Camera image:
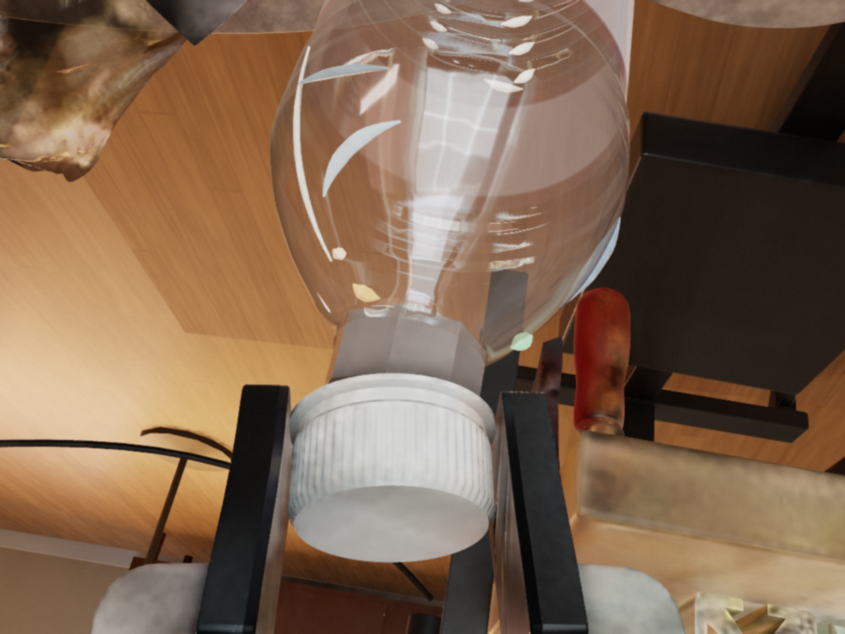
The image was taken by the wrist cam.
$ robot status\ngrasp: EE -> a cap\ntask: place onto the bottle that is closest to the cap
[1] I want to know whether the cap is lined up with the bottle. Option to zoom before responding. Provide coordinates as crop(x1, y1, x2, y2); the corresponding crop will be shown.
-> crop(240, 240, 550, 550)
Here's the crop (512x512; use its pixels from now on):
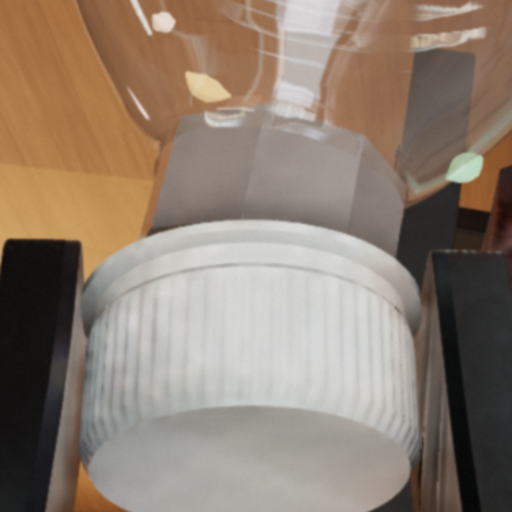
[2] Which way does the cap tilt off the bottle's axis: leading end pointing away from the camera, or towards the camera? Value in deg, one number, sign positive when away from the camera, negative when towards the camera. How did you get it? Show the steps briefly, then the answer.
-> If it were straight, the cap would be seen about 67° from end-on
It's seen about 61° from end-on
Its back end leans 67 - 61 = 6° towards the camera, so its leading end points away from the camera
Answer: 6
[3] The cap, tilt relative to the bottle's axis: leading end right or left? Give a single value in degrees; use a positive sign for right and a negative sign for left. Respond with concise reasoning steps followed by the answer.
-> Leading end at [251, 309]
10 mm back along its center line: [250, 412]
If it were straight, that would be at [228, 415]
The difference has a component of 20.9 px right
At about 11.63 px/mm, that's 20.9 / 11.63 = 1.8 mm
Its back end leans asin(1.8 / 10) = 10° that way, so its leading end points left
Answer: -10
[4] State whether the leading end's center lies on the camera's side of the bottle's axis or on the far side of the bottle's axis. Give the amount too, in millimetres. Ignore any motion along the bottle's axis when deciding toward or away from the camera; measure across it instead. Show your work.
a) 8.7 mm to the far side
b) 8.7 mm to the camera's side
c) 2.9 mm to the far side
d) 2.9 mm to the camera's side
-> Leading end at [251, 309], bottle at [258, 281]
Gap along the axis ≈ 4.1 mm
Pushed straight on, it lands at [260, 268]
Its miss has a component of 12.8 px towards the camera
Scale that way ≈ 4.43 px/mm
Offset = 12.8 / 4.43 = 2.9 mm
Answer: d
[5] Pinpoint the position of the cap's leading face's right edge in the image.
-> [418, 317]
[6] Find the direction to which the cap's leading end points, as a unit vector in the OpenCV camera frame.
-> [-0.02, -0.80, 0.59]
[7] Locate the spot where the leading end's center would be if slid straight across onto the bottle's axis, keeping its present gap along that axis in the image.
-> [249, 321]
